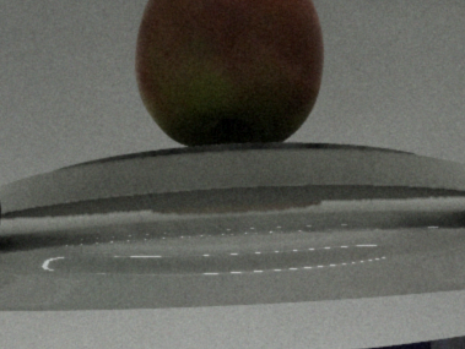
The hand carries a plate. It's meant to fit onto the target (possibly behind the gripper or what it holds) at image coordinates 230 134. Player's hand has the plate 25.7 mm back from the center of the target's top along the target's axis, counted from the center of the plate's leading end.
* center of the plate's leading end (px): [233, 194]
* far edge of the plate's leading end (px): [235, 225]
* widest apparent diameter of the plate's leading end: 436 px
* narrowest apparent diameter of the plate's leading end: 82 px
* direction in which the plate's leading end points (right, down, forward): [-0.05, -1.00, 0.09]
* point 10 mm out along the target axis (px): [232, 160]
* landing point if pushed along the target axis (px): [230, 124]
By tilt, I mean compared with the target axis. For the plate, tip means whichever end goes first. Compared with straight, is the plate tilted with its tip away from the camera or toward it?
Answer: It's tilted with its tip toward the camera.
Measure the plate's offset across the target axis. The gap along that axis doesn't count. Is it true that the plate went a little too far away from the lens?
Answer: No
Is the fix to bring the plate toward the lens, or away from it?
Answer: Away from the lens, 7 mm.
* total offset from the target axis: 7 mm
